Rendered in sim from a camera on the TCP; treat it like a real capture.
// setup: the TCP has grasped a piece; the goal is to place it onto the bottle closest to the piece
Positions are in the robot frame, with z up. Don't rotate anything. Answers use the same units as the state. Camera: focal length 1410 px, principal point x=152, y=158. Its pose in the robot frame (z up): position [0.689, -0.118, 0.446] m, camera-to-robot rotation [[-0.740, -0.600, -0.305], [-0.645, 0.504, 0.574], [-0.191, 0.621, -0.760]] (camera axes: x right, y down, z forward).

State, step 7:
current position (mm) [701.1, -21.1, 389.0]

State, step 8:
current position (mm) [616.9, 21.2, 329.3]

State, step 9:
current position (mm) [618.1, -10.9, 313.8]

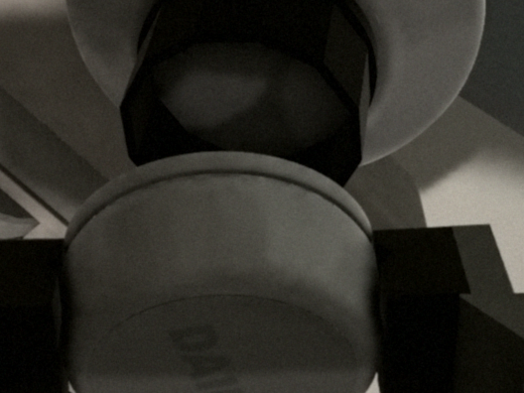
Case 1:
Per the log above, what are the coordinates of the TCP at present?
[618.1, -10.9, 313.8]
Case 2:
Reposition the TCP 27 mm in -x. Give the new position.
[591.1, -10.9, 313.8]
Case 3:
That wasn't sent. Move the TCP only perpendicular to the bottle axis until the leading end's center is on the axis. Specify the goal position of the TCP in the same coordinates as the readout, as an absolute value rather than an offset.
[620.2, -12.6, 313.8]
